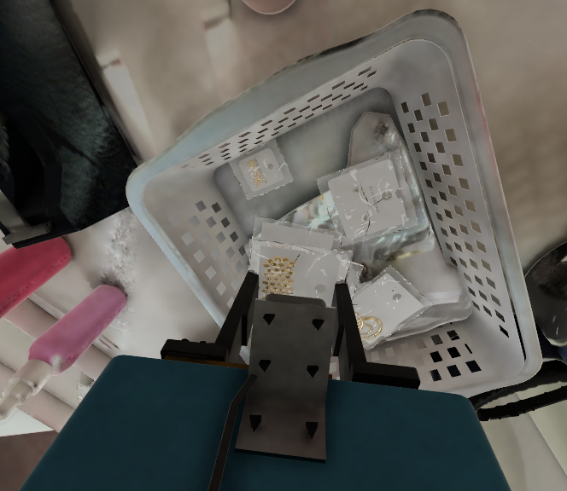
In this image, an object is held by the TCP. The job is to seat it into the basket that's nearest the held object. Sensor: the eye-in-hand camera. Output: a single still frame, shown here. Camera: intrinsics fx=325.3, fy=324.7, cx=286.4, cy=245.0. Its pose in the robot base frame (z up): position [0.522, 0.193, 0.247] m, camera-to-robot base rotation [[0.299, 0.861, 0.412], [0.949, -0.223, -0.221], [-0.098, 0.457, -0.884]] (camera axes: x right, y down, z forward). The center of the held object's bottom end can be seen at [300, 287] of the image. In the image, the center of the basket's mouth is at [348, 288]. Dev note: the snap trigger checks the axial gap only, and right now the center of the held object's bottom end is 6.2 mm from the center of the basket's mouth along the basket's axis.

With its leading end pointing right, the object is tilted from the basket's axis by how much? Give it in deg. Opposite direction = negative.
0.7
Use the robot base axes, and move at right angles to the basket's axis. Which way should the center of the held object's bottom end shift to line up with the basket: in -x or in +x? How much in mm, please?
+x, 12 mm
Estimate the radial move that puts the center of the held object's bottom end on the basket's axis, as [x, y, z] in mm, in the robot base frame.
[11.9, 28.2, 0.0]
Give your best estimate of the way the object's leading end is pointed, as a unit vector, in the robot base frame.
[-0.01, 0.01, -1.00]
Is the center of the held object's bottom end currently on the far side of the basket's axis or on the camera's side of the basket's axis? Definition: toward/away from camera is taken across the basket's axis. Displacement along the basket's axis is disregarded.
camera's side
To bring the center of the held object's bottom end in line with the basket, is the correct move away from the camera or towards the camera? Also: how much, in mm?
away, 5 mm
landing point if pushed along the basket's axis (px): [301, 281]
